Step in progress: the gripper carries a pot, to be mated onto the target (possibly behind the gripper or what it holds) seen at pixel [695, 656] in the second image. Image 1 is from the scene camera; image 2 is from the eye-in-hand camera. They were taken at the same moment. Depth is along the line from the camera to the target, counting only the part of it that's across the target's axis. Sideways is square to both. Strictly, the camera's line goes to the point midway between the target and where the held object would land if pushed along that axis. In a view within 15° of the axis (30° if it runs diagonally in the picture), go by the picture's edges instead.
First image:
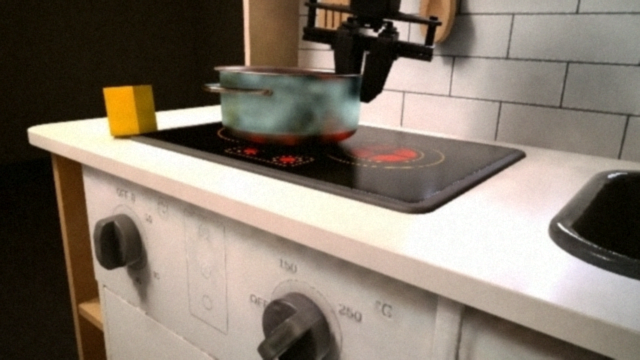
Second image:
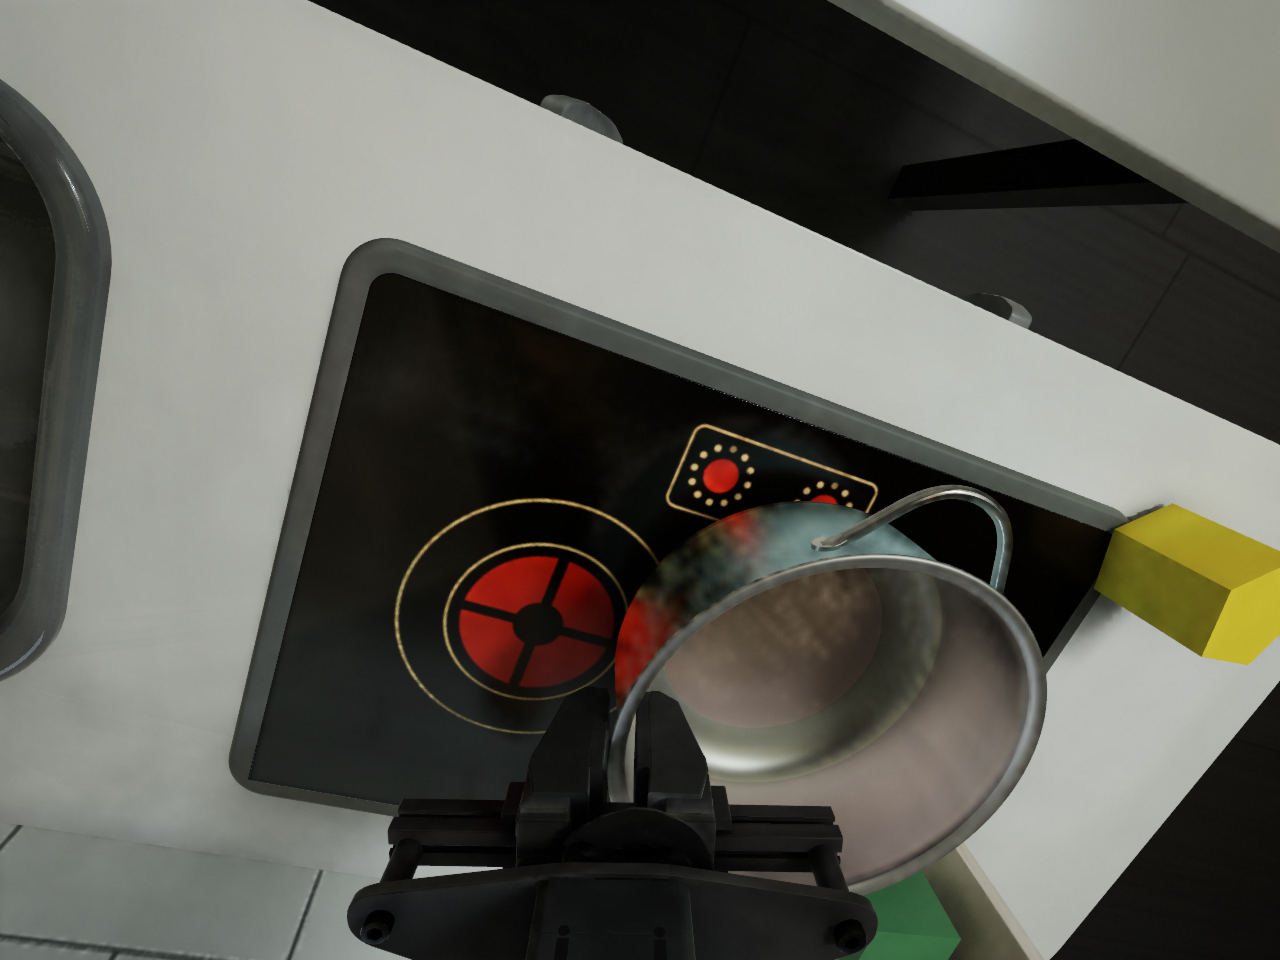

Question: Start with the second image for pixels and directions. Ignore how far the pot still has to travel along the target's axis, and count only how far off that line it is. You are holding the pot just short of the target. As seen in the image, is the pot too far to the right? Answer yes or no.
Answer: Yes
